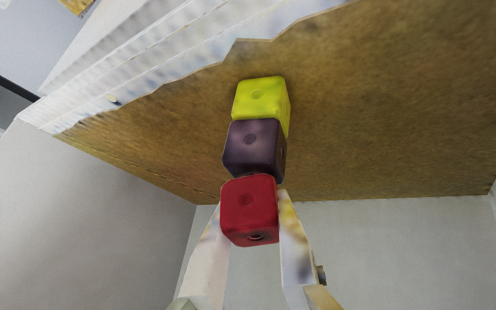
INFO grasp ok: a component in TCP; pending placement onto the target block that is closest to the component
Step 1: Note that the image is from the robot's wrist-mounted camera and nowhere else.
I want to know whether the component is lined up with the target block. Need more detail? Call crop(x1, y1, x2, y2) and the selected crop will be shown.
crop(180, 130, 310, 260)
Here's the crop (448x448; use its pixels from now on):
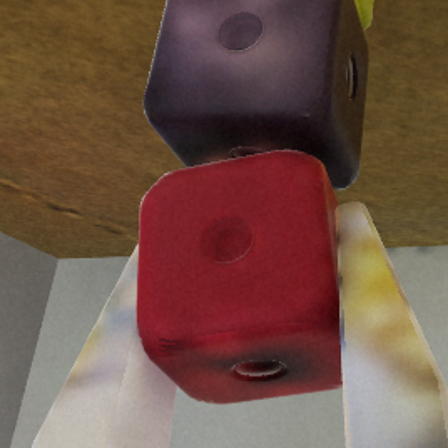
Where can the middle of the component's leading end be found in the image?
[249, 199]
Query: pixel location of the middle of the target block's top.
[253, 159]
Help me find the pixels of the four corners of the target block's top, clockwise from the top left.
[140, 121], [320, 118], [355, 194], [201, 191]
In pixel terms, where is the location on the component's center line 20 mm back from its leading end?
[254, 297]
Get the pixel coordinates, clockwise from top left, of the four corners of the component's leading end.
[138, 171], [314, 137], [347, 224], [195, 251]
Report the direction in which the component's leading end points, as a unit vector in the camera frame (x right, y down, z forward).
[-0.04, -0.78, 0.63]
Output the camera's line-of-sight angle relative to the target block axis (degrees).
67
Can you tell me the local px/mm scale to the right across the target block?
5.2
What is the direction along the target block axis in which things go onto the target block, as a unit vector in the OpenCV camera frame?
[0.14, -0.87, 0.47]
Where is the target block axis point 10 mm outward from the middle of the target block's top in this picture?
[247, 208]
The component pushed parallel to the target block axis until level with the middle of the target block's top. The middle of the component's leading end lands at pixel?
[254, 163]
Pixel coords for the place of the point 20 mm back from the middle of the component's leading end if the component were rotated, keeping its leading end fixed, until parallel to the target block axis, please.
[234, 303]
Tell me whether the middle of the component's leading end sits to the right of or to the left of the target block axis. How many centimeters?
0.01 cm right
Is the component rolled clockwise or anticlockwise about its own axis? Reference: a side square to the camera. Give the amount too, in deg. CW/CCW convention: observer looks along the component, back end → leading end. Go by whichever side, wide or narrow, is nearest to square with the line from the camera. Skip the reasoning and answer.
14° anticlockwise
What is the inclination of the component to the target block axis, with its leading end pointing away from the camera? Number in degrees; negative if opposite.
11
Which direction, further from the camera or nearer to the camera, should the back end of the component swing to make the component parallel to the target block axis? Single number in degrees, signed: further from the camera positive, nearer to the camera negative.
11
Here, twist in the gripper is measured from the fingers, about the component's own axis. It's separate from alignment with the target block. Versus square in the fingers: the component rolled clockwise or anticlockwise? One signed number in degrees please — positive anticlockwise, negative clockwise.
-1
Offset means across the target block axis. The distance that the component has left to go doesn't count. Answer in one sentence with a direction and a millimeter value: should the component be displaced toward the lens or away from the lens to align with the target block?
It should be displaced 1.9 mm toward the lens.
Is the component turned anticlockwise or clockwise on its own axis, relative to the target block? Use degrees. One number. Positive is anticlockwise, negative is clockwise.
-1
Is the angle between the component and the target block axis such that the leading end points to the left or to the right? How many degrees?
10° left
